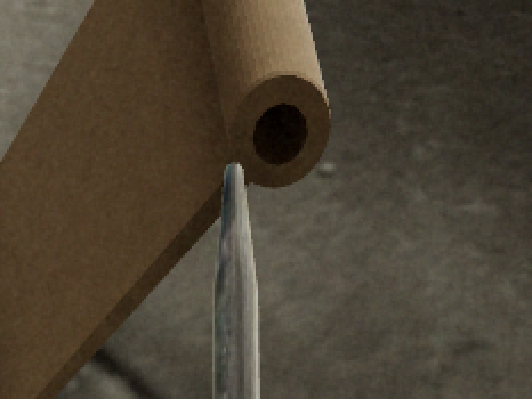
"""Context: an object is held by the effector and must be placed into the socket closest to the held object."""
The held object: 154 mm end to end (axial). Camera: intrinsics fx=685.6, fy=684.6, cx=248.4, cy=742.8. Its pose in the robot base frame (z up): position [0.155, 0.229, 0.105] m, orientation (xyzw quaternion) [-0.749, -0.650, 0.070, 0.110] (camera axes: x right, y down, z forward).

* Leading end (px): [234, 170]
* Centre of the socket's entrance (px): [280, 135]
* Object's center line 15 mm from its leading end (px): [235, 302]
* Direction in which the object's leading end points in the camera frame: [-0.01, -1.00, -0.01]
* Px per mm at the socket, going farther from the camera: 9.3
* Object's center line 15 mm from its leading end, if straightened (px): [253, 273]
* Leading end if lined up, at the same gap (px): [286, 163]
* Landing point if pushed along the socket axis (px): [228, 141]
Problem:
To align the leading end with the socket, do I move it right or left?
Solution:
Right
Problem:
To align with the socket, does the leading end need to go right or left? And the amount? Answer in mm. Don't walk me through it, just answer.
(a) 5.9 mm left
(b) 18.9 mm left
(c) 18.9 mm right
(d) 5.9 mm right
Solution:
d
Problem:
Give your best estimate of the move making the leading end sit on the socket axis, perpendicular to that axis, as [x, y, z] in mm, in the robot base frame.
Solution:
[0.0, 6.0, 0.3]
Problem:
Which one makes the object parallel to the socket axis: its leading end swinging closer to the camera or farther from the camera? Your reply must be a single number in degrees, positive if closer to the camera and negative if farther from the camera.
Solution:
-13
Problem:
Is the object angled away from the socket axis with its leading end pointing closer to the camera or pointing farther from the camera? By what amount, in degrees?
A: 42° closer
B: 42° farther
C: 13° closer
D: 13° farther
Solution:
C
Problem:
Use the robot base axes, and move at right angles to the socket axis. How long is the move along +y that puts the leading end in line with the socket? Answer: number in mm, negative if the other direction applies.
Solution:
6.0
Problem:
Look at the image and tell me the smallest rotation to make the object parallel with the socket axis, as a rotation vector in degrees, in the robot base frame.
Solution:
[0, -15, 7]
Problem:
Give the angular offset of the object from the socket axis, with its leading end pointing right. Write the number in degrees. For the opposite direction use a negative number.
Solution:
11
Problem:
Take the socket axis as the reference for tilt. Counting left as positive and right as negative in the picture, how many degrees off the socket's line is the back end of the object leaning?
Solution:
11°
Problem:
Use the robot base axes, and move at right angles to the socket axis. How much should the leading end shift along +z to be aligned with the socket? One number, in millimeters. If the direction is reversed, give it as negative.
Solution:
0.3
